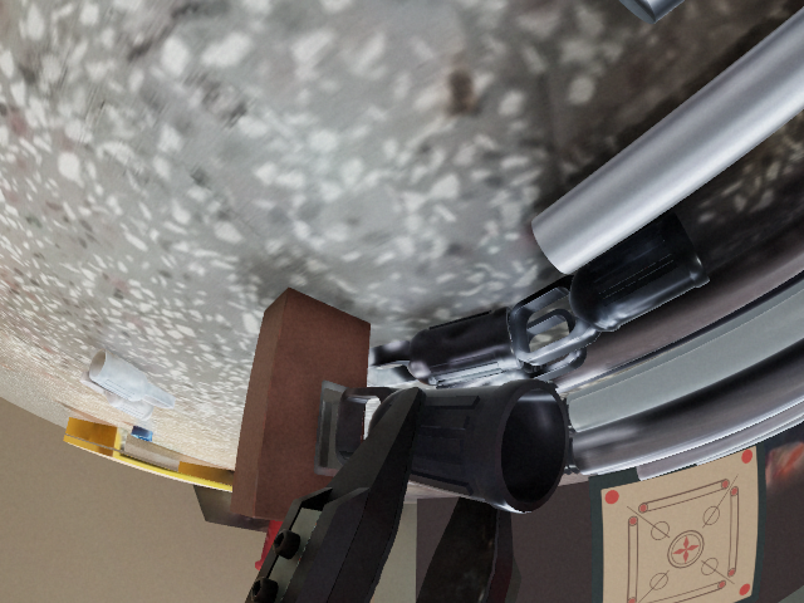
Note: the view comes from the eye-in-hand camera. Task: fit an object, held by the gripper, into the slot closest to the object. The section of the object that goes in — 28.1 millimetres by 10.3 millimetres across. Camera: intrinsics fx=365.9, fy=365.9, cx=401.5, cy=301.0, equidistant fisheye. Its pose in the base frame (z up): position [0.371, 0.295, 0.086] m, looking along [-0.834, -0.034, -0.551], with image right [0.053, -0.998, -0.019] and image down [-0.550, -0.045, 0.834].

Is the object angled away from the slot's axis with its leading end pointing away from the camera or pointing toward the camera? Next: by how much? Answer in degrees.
10° away

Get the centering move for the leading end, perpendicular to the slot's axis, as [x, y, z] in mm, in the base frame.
[0.2, 0.3, 0.3]

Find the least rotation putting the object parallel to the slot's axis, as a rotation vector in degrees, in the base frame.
[9, 11, -4]

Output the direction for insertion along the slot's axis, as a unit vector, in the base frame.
[-0.78, 0.63, 0.00]

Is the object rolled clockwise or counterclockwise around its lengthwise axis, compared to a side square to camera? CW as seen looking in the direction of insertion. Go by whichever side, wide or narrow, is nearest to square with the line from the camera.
counterclockwise

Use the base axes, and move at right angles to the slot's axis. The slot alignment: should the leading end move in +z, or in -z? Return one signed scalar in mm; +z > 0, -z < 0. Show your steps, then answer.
Move down in the image ≈ 0.2 mm, along [-0.25, -0.31, 0.92]
Move away from the camera ≈ -0.4 mm, along [-0.58, -0.71, -0.40]
z: 0.2 × 0.92 + -0.4 × -0.4 = 0.3 mm
Answer: +0.3

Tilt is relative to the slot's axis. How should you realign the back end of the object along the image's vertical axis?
Tilt it up

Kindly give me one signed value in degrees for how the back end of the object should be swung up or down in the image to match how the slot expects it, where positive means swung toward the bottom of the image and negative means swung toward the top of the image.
-12°

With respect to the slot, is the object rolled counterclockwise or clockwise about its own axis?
counterclockwise

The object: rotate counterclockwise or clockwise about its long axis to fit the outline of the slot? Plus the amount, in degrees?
7° clockwise

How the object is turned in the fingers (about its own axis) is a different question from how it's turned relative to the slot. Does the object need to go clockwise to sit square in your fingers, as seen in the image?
Yes

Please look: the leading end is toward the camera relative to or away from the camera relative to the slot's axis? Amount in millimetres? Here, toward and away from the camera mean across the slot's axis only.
0.4 mm away

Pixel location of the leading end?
(347,425)

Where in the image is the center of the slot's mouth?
(335,429)

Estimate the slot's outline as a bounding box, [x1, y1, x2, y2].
[317, 387, 352, 471]

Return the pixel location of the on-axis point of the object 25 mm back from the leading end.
(384,432)

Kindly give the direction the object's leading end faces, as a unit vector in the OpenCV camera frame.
[-0.59, 0.20, 0.78]

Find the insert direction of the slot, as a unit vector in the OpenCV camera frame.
[-0.67, 0.40, 0.63]

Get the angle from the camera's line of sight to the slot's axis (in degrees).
34

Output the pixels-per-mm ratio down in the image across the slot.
2.5

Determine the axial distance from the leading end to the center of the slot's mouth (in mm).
7.6

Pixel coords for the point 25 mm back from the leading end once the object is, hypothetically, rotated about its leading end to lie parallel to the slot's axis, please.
(390,414)

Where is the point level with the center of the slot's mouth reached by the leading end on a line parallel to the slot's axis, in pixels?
(336,428)

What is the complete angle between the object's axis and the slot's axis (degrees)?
15
